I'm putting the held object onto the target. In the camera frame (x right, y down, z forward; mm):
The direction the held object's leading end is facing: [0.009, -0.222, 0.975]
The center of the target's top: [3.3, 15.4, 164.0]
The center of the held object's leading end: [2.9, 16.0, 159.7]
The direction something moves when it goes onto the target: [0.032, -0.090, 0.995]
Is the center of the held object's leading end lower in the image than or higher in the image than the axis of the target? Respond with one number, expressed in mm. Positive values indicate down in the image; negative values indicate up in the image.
0

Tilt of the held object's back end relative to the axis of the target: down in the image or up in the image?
Down

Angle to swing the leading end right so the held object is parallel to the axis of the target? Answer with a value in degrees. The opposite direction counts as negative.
+1.3

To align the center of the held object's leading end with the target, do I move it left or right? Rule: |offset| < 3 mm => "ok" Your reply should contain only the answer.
ok
